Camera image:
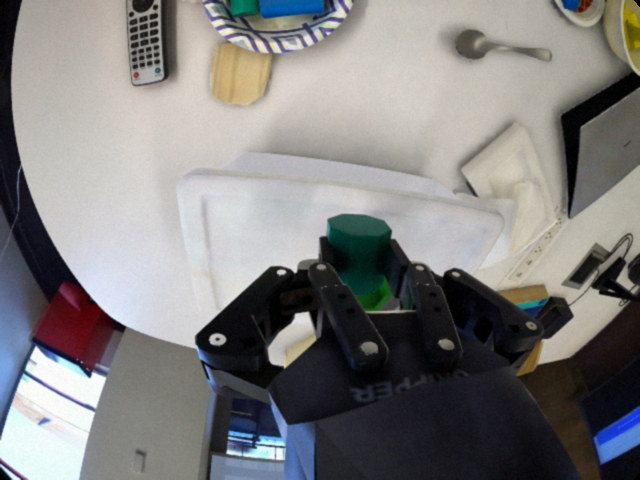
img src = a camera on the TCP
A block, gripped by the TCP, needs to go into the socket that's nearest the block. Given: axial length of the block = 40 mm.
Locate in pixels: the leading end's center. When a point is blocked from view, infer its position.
(353, 279)
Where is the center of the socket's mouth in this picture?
(357, 287)
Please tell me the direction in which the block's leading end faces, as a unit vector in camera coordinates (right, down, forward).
[-0.05, 0.91, 0.41]
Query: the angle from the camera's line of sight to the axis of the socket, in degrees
41
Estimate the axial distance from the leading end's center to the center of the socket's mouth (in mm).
14.6
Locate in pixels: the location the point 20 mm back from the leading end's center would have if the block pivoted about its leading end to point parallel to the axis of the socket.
(354, 257)
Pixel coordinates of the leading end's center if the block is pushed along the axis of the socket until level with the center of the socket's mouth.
(351, 293)
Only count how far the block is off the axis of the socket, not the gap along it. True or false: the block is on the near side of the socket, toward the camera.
True
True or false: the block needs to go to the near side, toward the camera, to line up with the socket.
False
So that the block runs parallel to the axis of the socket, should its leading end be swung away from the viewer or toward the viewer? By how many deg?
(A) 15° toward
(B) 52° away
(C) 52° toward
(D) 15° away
D
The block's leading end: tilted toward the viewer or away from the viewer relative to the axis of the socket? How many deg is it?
15° toward
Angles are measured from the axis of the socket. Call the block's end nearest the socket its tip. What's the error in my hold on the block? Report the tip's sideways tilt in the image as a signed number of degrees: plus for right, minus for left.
-2°
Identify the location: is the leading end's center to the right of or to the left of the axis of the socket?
left
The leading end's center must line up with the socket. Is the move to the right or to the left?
right
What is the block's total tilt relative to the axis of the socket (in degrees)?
15
